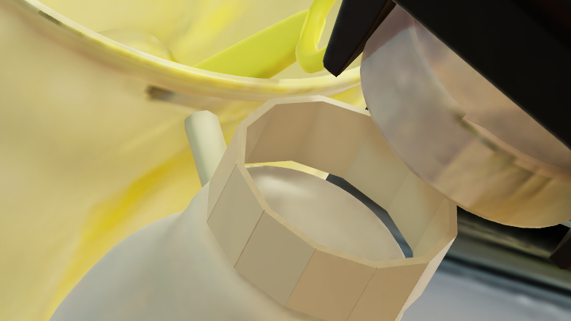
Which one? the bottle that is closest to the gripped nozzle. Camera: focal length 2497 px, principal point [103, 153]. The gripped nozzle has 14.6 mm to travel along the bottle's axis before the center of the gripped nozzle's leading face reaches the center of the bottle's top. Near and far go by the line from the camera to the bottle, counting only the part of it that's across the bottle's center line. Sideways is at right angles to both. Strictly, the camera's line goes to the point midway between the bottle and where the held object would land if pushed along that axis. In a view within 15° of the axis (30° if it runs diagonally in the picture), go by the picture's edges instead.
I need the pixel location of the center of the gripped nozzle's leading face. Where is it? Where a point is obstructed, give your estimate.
[478, 120]
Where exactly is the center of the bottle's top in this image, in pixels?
[347, 179]
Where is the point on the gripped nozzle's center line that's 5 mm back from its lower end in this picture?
[493, 102]
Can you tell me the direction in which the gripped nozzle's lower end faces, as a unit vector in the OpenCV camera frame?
[-0.38, 0.57, 0.73]
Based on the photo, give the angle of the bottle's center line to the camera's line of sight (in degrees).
52
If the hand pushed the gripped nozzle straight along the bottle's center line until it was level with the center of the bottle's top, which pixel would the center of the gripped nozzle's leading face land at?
[441, 183]
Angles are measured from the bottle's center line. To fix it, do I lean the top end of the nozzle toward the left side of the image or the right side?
Left side
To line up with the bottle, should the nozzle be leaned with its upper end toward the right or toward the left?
Its upper end should be leaned toward the left.
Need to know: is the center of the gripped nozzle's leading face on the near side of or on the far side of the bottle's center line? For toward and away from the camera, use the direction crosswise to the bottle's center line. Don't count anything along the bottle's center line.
far side
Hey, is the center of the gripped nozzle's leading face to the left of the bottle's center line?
no
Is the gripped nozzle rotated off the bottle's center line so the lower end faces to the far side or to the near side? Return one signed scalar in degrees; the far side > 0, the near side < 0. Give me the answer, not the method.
7
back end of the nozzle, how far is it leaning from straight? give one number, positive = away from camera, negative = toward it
-7°
